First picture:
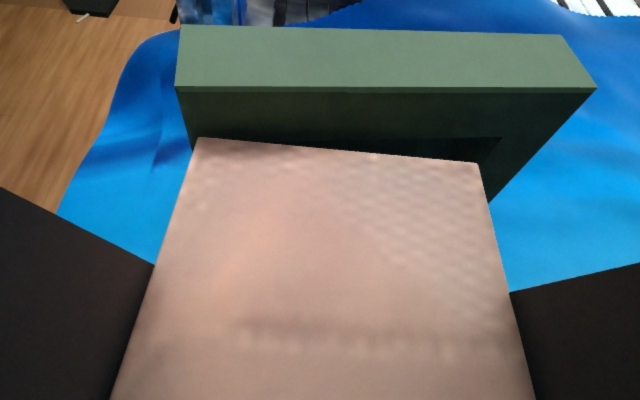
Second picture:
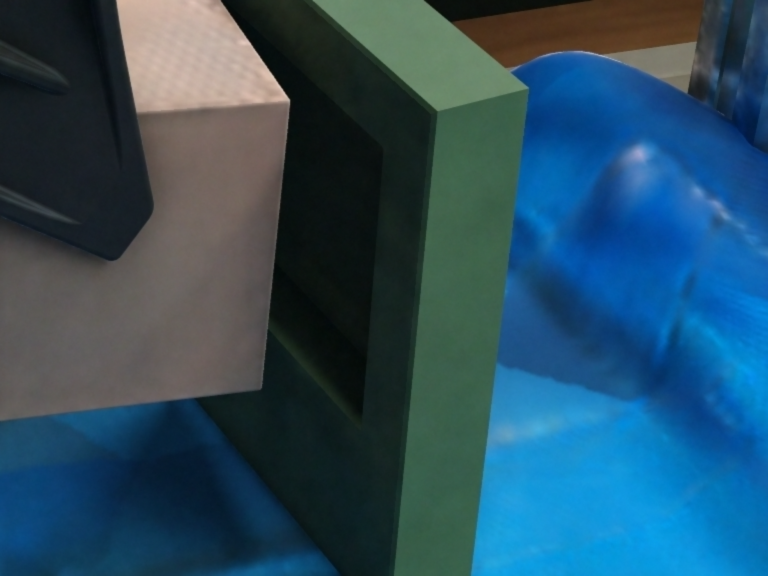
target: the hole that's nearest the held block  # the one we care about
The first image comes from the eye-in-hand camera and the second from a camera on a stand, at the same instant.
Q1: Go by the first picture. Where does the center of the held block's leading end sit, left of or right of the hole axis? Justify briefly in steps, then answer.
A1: Leading end at [325, 224], hole at [358, 207]
Gap along the axis ≈ 7.6 mm
Pushed straight in, it lands at [322, 200]
Its miss has a component of 34.2 px left
Scale that way ≈ 3.5 px/mm
Offset = 34.2 / 3.5 = 9.8 mm
=> Left

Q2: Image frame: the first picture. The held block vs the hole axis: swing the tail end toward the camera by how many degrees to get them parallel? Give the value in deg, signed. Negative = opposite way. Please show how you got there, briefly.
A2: If it were straight, the held block would be seen about 63° from end-on
It's seen about 58° from end-on
Its tail end leans 63 - 58 = 5° toward the camera, so its leading end points away from the camera
=> -5

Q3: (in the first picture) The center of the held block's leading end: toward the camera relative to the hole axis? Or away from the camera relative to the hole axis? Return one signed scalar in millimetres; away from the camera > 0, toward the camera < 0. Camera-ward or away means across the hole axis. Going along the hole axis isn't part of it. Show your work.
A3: The first picture: leading end at [325, 224], hole at [358, 207]
The second picture: leading end at [226, 170], hole at [290, 212]
Let g be the gap along the axis, d the offset away from the first picture's camera, and s the offset to the right in the first picture
s ≈ -9.8 mm
In the first picture it looks 2.9 mm out along the axis: 0.88 g + 0.48 d + 0.02 s = 2.9
In the second picture it looks -10.6 mm across the axis (down is positive): 0.92 d + 0.4 s = -10.6
Solving: g = 7.5 mm, d = -7.3 mm
=> -7.3

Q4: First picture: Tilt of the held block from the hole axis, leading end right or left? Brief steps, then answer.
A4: Leading end at [325, 224]
30 mm back along its center line: [319, 339]
If it were straight, that would be at [342, 341]
The difference has a component of 21.4 px left
At about 4.43 px/mm, that's 21.4 / 4.43 = 4.8 mm
Its tail end leans asin(4.8 / 30) = 9° that way, so its leading end points right
=> Right

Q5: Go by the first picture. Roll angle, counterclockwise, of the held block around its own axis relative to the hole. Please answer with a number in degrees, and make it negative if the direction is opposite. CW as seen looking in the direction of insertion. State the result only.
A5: 1
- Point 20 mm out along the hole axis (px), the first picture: [370, 272]
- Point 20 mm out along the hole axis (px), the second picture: [194, 238]
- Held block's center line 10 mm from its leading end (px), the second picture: [174, 175]
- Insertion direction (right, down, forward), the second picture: [0.86, -0.25, 0.45]
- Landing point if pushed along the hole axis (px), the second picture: [262, 161]

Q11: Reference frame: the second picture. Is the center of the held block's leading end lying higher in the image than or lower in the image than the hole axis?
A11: Higher

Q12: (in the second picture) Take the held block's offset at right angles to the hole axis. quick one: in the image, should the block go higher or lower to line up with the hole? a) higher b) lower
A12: b
